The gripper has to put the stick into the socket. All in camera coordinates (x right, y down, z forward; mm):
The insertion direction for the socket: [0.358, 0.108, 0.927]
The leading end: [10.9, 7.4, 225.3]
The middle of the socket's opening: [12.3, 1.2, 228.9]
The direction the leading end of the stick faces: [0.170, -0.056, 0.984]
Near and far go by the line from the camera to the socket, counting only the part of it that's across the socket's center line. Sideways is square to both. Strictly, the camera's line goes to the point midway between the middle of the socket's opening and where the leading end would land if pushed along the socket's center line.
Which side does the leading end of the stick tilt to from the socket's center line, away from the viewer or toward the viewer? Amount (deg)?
away, 13 degrees
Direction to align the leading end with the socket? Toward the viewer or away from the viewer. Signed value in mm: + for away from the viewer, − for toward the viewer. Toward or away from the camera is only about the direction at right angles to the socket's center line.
1.7
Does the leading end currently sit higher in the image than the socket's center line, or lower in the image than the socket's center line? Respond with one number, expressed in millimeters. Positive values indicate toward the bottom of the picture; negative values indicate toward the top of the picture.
6.4
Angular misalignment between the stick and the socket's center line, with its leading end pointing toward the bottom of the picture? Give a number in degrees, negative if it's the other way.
-6
